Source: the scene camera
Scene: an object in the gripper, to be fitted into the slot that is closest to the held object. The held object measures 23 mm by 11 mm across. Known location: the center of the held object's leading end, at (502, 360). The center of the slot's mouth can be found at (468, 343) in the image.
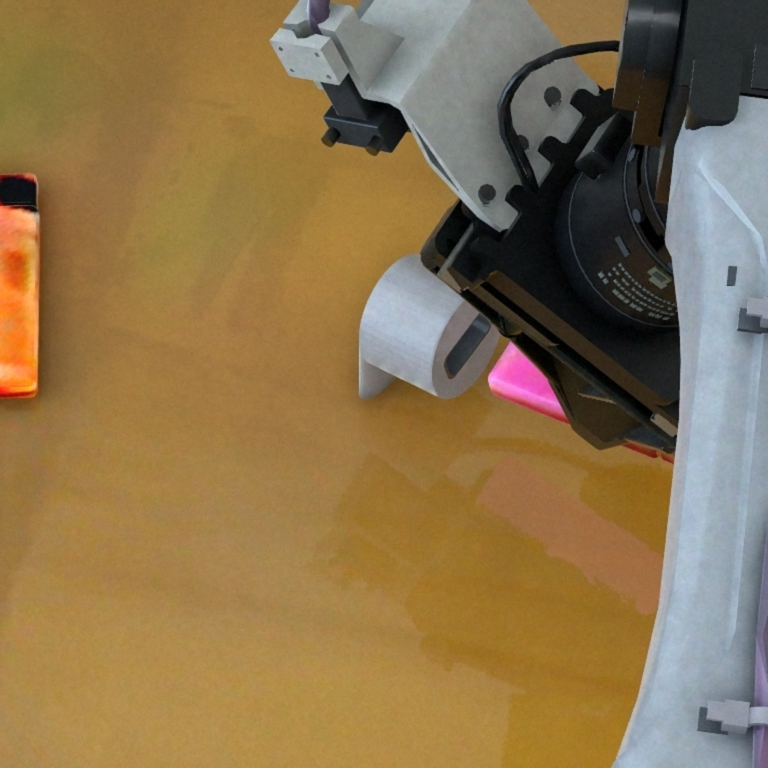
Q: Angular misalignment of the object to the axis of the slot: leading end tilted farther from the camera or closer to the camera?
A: Closer
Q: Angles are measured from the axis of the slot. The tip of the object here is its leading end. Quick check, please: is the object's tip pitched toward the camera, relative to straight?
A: Yes
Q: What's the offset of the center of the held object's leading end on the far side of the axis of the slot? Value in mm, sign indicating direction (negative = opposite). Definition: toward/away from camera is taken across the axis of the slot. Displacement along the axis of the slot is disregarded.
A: -3
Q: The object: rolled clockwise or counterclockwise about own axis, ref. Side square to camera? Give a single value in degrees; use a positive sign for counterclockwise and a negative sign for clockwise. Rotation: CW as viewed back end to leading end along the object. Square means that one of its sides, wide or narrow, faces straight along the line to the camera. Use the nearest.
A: -27
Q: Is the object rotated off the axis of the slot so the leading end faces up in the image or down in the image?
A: Down
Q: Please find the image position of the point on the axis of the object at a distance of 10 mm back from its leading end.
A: (528, 370)
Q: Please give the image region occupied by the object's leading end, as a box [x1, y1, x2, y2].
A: [484, 327, 520, 394]
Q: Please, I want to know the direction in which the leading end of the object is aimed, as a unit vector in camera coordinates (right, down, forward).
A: [-0.84, -0.34, 0.42]
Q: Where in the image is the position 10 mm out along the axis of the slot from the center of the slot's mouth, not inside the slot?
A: (491, 354)
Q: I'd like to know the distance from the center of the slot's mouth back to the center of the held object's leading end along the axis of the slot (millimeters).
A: 16
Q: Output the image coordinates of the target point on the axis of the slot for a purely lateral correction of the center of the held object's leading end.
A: (506, 362)
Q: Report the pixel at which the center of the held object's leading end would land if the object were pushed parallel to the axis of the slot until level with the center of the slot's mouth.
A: (464, 342)
